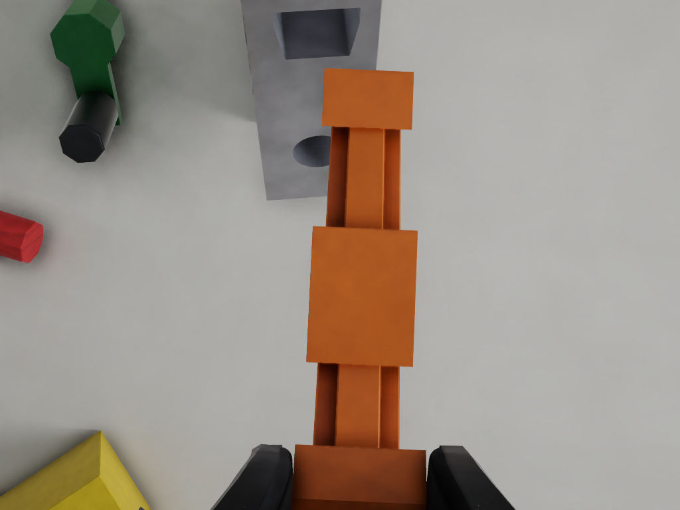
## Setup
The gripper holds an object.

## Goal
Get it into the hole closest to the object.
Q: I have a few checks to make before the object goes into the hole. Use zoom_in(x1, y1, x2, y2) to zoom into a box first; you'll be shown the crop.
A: zoom_in(170, 0, 570, 400)
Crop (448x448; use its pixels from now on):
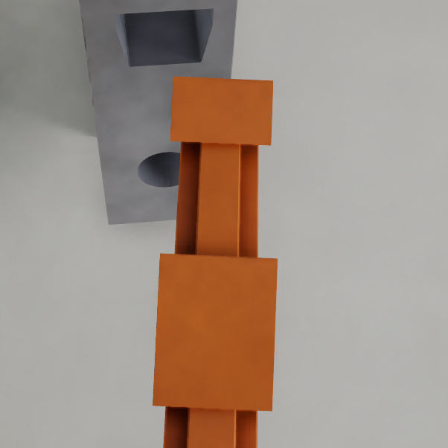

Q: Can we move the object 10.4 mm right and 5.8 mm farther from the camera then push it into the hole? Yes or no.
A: No. That move goes the wrong way. Tilt the object's rear end 8° right, pivoting on its leading end. Move the object 10.4 mm left and 5.8 mm farther from the camera. Then guide it straight in.

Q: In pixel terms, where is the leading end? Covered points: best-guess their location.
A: x=221, y=103

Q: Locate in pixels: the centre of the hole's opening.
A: x=164, y=39

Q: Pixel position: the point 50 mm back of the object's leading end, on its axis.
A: x=214, y=319

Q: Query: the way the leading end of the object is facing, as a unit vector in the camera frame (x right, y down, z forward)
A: [0.04, -0.88, 0.47]

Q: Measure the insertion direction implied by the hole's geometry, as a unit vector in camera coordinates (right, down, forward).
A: [-0.10, -0.88, 0.47]

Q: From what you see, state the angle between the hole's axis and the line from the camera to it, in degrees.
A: 46°

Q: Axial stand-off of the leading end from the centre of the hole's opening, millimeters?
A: 25.4 mm

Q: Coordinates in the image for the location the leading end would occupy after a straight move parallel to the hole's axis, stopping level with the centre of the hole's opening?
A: x=208, y=13
